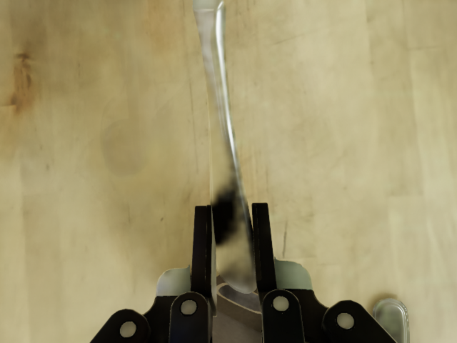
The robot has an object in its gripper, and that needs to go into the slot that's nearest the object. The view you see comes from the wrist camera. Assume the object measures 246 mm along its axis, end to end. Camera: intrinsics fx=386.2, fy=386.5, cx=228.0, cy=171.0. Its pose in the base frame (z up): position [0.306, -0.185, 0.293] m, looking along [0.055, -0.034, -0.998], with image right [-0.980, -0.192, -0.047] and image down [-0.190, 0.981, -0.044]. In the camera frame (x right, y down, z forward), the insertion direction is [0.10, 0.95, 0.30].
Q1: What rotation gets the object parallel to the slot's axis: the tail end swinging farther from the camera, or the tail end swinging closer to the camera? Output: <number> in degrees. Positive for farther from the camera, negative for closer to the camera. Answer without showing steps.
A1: 14.0
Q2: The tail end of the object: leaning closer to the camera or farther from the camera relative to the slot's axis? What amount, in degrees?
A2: Closer, 14.0°
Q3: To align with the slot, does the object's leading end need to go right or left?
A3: Right
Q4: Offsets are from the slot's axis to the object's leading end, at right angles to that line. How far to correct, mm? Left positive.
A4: -2.2 mm
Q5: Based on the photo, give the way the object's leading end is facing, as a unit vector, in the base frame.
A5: [-0.22, 0.80, -0.56]
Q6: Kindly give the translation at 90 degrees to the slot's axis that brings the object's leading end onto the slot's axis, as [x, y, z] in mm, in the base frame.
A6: [-2.4, -0.1, 1.6]
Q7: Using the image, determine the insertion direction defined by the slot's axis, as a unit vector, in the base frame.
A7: [-0.26, 0.90, -0.34]
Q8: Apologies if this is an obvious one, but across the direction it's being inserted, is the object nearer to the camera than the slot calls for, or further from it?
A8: further
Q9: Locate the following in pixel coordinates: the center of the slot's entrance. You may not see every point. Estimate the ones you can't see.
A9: (243, 297)
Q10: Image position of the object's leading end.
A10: (237, 287)
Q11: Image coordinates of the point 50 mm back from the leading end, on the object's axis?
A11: (227, 195)
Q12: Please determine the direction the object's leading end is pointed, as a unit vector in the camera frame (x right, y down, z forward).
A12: [0.09, 0.85, 0.52]
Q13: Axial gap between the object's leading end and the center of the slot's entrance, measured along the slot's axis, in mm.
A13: 4.3 mm
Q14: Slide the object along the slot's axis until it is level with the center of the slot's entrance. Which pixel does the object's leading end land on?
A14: (238, 295)
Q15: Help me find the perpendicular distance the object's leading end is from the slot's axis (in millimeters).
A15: 2.9 mm
